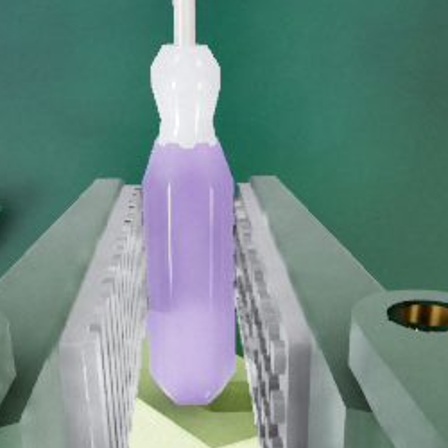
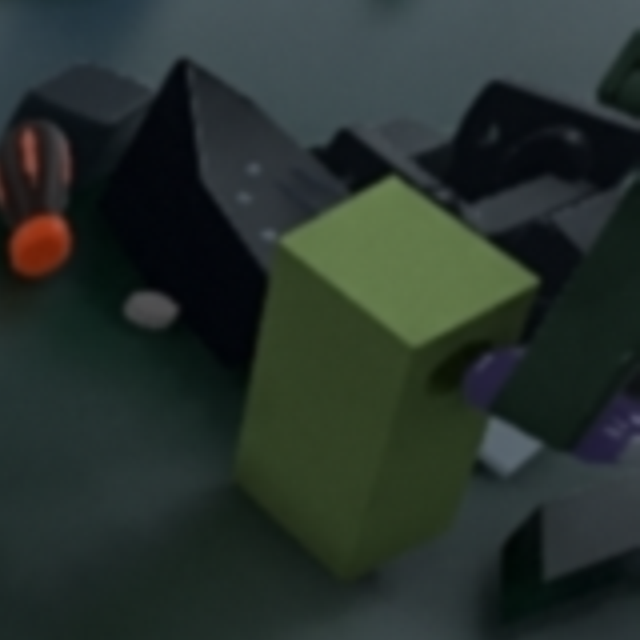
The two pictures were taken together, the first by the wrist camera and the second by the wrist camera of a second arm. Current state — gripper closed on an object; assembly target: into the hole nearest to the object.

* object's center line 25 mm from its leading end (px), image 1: (190, 270)
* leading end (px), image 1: (193, 392)
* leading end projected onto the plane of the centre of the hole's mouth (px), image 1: (193, 396)
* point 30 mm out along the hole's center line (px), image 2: (540, 433)
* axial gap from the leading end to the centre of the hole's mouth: 0.9 mm

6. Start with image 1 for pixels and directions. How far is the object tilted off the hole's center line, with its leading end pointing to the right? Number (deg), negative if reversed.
-1
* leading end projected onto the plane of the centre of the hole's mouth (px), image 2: (479, 367)
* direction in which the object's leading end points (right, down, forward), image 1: [-0.02, 0.90, 0.44]
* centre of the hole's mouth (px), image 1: (233, 395)
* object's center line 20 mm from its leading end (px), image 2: (544, 400)

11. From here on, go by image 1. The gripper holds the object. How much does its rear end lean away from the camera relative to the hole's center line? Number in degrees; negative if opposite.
-9

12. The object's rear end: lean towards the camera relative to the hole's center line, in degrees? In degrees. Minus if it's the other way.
9
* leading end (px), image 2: (481, 369)
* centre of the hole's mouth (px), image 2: (457, 368)

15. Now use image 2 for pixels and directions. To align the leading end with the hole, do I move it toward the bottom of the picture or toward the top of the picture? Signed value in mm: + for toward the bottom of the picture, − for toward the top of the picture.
3.0

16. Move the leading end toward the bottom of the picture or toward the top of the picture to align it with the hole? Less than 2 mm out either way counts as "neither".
down

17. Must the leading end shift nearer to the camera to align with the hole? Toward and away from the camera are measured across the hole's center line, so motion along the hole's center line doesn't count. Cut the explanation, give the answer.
yes

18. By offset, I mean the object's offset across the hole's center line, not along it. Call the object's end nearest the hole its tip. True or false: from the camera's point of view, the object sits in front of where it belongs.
False

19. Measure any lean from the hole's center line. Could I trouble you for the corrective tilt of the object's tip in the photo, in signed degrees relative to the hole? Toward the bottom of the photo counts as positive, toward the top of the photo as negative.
-8°

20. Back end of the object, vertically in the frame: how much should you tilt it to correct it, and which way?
8°, down
